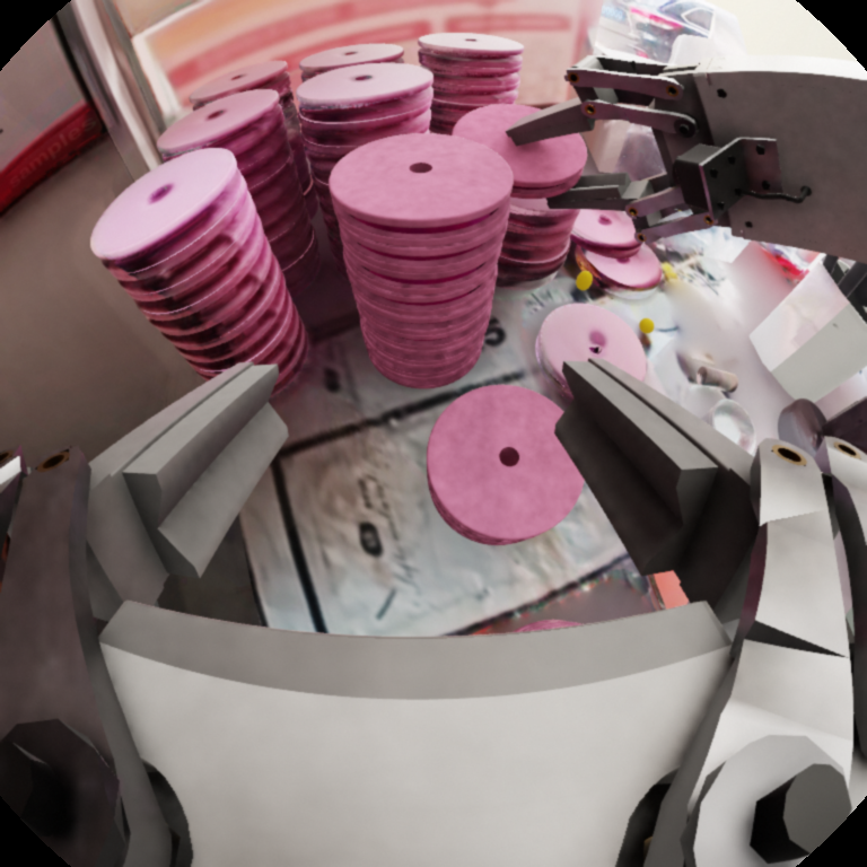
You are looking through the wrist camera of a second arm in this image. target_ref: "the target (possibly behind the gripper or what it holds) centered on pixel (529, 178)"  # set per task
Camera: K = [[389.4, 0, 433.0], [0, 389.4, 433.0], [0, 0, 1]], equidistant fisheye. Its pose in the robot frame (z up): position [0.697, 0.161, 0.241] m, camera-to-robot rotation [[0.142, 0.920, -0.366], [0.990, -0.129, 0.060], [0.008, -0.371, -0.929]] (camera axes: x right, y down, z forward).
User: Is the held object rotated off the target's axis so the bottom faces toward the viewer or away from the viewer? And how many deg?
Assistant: Away, 14°

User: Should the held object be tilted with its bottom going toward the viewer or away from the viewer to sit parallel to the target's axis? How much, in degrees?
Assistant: Toward, 14°

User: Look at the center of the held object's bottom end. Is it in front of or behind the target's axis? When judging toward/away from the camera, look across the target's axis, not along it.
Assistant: In front

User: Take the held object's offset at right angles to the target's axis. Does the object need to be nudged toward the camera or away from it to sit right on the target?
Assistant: Away from it

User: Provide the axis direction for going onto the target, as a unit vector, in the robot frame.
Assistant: [0.00, 0.00, -1.00]

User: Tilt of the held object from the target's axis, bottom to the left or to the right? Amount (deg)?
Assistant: Right, 1°

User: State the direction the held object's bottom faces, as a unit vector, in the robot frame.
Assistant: [-0.22, 0.10, -0.97]

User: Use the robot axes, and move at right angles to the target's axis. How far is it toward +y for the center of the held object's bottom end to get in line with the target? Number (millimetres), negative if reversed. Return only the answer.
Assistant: 19.0

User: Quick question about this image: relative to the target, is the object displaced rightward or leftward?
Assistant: It's displaced leftward.

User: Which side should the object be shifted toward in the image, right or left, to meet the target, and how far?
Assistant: Right, 11.0 mm
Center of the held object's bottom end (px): [518, 154]
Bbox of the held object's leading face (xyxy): [452, 119, 581, 199]
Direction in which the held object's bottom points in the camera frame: [0.06, 0.15, 0.99]
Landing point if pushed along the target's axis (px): [511, 190]
